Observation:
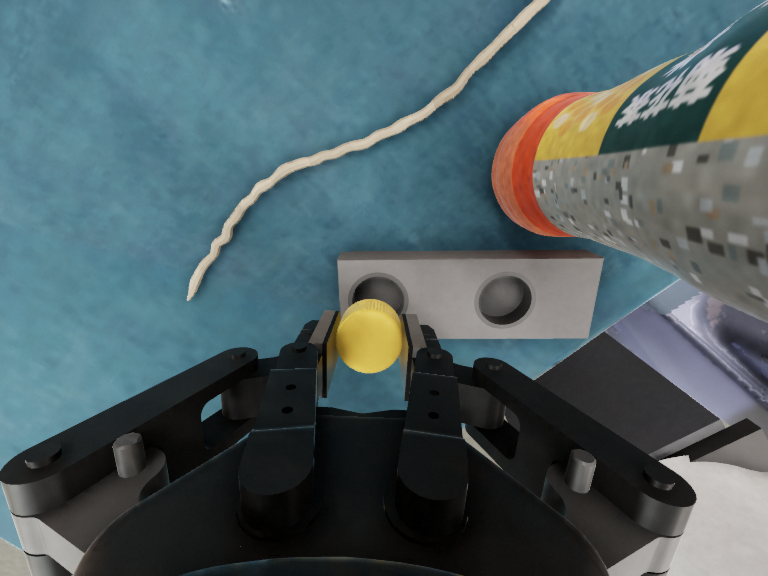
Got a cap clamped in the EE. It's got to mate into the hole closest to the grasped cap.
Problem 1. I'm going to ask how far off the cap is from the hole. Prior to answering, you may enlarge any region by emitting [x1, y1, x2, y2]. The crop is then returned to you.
[300, 240, 450, 390]
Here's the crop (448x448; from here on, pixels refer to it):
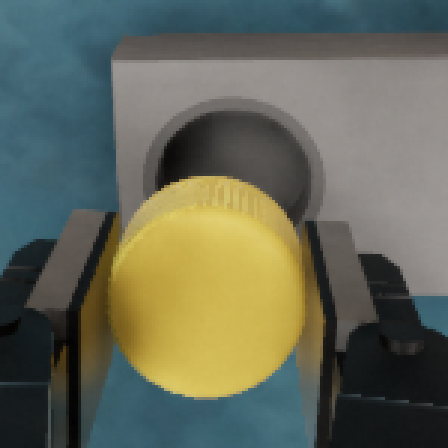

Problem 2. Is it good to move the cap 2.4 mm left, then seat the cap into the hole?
Not yet. That move goes the wrong way. Swing the cap's rear end 10 deg to the far side, pivoting on its leading end. Shift the cap 2.4 mm right. Then push it straight in.
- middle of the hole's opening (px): (233, 183)
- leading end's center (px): (210, 266)
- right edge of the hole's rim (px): (310, 192)
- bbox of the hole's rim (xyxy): [156, 109, 311, 254]
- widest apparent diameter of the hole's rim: 155 px
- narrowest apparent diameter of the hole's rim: 144 px
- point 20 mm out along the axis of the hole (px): (229, 224)
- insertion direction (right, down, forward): [0.02, -0.32, 0.95]
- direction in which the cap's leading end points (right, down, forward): [-0.01, -0.15, 0.99]
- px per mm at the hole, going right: 5.2
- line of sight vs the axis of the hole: 21 deg
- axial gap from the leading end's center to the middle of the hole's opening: 37.8 mm
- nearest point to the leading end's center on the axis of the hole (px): (225, 269)
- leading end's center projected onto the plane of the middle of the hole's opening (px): (221, 181)
